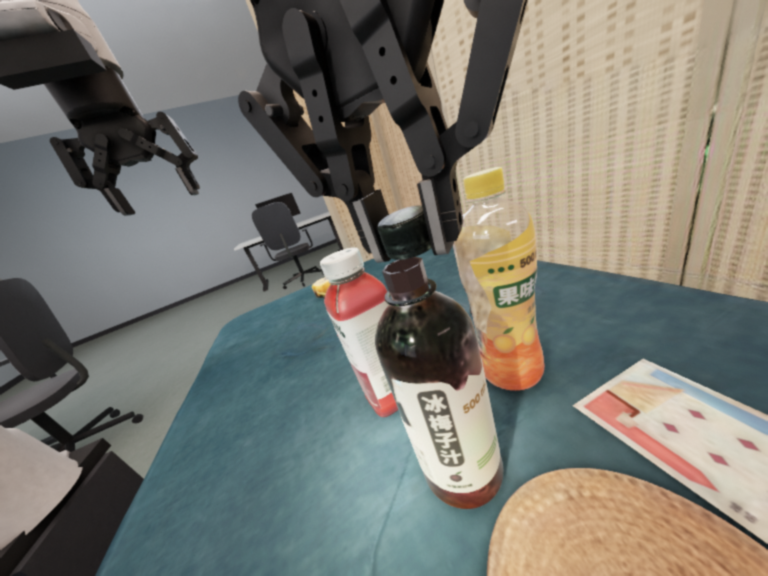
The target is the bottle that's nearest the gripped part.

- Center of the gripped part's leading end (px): (412, 246)
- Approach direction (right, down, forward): [0.30, 0.87, 0.38]
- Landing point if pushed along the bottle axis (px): (415, 260)
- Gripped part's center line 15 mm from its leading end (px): (403, 221)
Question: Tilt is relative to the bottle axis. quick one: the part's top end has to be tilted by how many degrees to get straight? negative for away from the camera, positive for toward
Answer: -6.4°
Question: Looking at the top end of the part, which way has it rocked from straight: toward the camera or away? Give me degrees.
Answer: Toward the camera, 6.4°
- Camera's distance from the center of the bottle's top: 14.6 cm
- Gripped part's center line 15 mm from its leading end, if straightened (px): (404, 220)
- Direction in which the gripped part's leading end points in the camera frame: [0.34, 0.81, 0.48]
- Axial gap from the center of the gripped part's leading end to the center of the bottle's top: 8.3 mm
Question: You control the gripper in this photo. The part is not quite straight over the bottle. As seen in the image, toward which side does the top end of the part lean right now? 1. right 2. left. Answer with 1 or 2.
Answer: 2
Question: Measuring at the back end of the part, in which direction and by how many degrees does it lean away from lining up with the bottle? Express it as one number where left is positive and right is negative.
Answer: +2.8°
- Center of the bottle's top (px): (402, 264)
